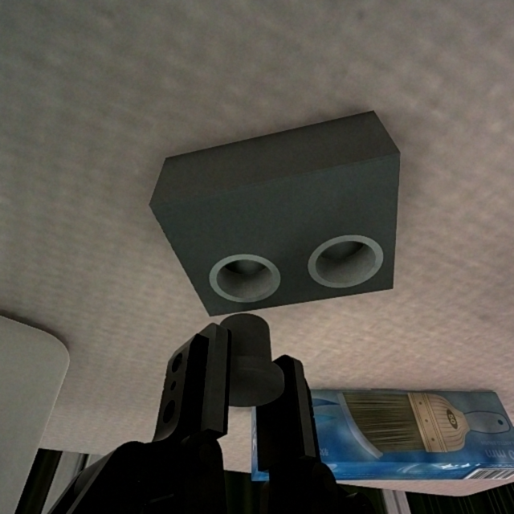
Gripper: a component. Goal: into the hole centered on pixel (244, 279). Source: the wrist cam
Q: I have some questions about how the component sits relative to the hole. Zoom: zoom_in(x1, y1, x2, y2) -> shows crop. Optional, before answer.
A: zoom_in(160, 240, 350, 430)
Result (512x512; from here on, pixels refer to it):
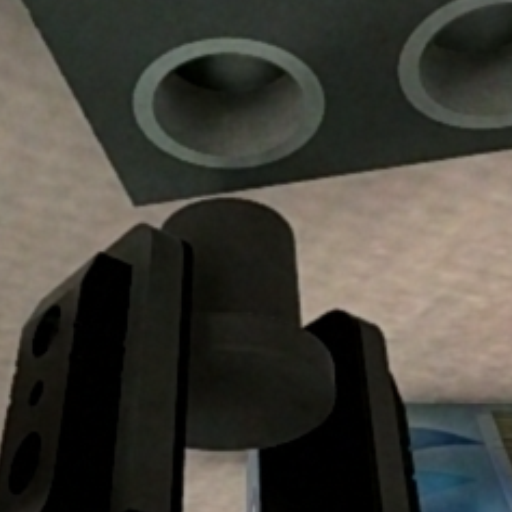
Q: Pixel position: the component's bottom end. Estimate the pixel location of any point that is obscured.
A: [226, 234]
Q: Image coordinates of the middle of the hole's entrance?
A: [229, 107]
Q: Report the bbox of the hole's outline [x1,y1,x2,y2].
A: [151, 52, 305, 156]
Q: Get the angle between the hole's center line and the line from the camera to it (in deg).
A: 47.7 degrees
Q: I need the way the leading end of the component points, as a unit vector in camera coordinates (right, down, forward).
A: [-0.01, -0.69, 0.72]
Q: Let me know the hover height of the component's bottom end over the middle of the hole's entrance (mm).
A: 12.4 mm
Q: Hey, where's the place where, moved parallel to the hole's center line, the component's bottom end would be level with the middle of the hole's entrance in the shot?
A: [227, 171]
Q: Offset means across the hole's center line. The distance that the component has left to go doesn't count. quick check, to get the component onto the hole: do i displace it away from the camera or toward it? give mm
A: toward the camera, 15.5 mm
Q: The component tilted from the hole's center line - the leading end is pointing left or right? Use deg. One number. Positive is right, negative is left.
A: -0.2
